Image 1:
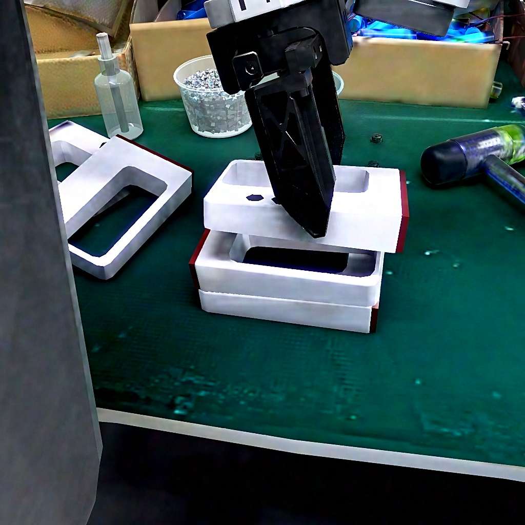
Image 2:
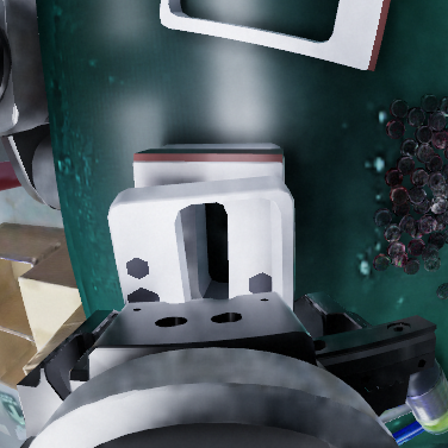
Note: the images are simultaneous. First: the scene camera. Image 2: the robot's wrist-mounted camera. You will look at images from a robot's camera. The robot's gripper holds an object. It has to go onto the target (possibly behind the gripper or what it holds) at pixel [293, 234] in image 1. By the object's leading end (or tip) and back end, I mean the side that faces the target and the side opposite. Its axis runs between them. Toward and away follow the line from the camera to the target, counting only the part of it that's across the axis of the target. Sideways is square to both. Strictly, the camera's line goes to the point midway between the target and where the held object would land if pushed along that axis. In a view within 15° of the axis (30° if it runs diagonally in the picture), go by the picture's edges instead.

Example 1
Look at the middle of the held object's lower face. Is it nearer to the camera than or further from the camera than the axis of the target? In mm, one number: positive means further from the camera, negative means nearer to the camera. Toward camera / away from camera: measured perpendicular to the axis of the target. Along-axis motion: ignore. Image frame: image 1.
+2.0
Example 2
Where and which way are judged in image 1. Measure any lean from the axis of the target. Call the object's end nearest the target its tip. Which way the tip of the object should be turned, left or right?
It should be turned to the right.
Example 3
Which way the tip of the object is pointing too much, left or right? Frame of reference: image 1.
It points too much to the left.
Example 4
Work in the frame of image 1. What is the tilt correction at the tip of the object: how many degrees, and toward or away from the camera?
13.0° away from the camera
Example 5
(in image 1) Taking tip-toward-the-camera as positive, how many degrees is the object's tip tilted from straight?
13.0 degrees
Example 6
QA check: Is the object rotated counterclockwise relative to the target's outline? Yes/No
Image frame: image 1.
Yes
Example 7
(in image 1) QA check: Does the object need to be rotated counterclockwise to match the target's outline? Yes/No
No
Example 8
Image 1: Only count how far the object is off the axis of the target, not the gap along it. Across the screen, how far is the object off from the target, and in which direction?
7.8 mm to the right
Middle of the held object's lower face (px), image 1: (306, 214)
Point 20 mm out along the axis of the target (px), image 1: (292, 205)
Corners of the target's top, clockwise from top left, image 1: (224, 192), (388, 208), (378, 286), (189, 263)
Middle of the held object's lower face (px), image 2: (210, 293)
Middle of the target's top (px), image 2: (208, 265)
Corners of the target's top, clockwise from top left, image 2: (131, 156), (284, 157), (275, 354), (150, 340)
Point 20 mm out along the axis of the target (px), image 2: (197, 287)
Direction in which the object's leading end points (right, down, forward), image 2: [0.00, -0.24, 0.97]
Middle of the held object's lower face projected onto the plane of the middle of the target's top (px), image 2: (216, 279)
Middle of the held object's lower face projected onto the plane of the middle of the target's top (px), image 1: (307, 232)
